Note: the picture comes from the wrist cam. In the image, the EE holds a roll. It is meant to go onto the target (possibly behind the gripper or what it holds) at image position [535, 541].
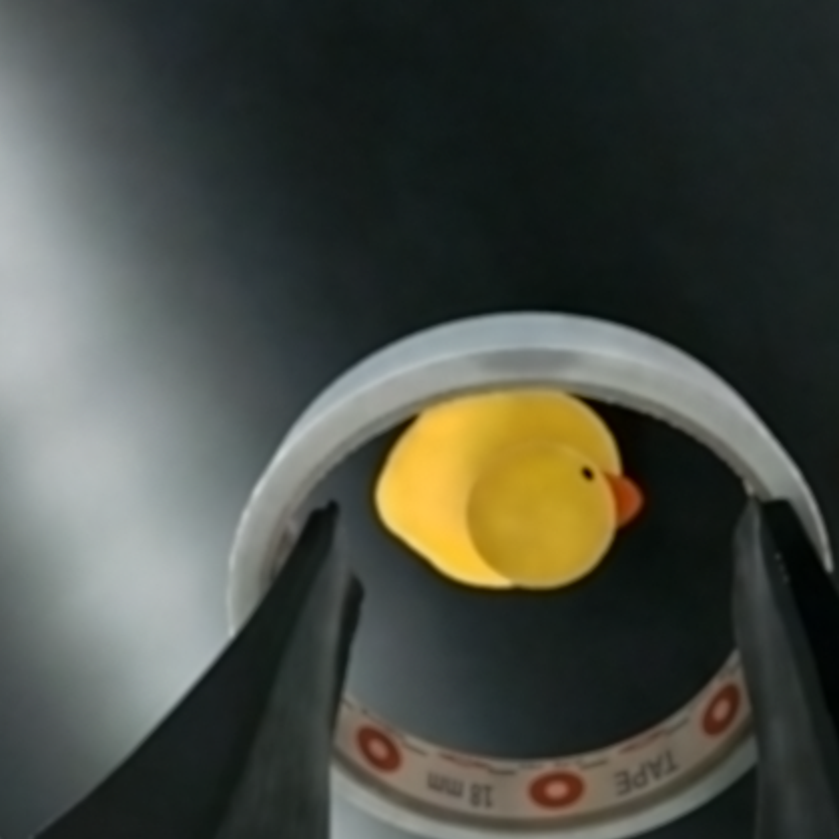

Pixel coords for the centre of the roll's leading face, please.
(529, 581)
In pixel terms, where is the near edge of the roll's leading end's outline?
(565, 313)
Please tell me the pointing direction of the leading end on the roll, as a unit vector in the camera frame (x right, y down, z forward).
[0.02, -0.12, 0.99]
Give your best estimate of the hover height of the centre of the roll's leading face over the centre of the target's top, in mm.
17.5 mm
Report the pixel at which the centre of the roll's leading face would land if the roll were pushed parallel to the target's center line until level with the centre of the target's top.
(535, 538)
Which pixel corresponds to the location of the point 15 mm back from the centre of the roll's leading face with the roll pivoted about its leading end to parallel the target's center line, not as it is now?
(522, 625)
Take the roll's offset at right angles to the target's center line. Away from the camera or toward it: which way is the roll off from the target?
toward
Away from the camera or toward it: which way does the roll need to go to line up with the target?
away
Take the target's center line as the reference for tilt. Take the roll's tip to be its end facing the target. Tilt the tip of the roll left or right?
Right
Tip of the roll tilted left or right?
Left
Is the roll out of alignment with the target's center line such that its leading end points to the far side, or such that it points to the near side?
near side
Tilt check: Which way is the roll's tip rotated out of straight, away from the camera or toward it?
The tip is rotated 3° toward the camera.
